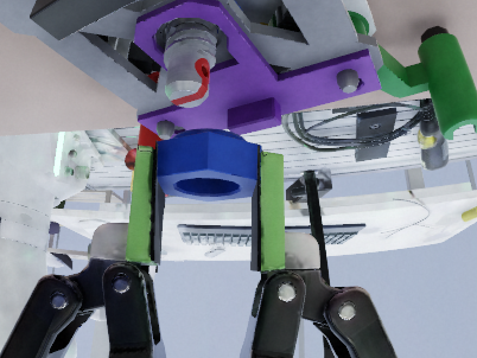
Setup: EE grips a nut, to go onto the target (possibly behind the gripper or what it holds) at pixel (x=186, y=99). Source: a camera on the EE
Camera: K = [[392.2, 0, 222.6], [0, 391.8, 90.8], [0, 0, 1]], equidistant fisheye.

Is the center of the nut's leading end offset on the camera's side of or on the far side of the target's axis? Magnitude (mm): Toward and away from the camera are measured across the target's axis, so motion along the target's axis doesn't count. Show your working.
Leading end at [209, 143], target at [186, 99]
Gap along the axis ≈ 16.0 mm
Pushed straight on, it lands at [210, 103]
Its miss has a component of 3.0 px away from the camera
Scale that way ≈ 1.42 px/mm
Offset = 3.0 / 1.42 = 2.1 mm
=> Far side, 2.1 mm
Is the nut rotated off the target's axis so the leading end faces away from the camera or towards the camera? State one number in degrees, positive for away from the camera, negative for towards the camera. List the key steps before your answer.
Leading end at [209, 143]
10 mm back along its center line: [208, 171]
If it were straight, that would be at [208, 170]
The difference has a component of 0.5 px away from the camera
At about 1.07 px/mm, that's 0.5 / 1.07 = 0.5 mm
Its rear end leans asin(0.5 / 10) = 3° that way, so its leading end points towards the camera
=> -3
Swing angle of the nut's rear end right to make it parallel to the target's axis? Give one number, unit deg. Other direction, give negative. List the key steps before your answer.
Leading end at [209, 143]
10 mm back along its center line: [208, 171]
If it were straight, that would be at [208, 170]
The difference has a component of 0.1 px right
At about 2.99 px/mm, that's 0.1 / 2.99 = 0.0 mm
Its rear end leans asin(0.0 / 10) = 0° that way
=> 0
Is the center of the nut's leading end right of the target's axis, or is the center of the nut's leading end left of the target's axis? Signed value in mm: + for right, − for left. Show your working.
Leading end at [209, 143], target at [186, 99]
Gap along the axis ≈ 16.0 mm
Pushed straight on, it lands at [210, 103]
Its miss has a component of 24.8 px right
Scale that way ≈ 2.76 px/mm
Offset = 24.8 / 2.76 = 9.0 mm
=> +9.0
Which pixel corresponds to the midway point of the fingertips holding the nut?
[208, 157]
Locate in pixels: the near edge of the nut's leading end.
[211, 126]
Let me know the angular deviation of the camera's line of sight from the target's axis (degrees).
59°
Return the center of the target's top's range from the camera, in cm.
14.1 cm
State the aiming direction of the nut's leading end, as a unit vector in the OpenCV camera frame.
[0.02, -0.87, 0.50]
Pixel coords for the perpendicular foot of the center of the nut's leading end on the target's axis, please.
[183, 139]
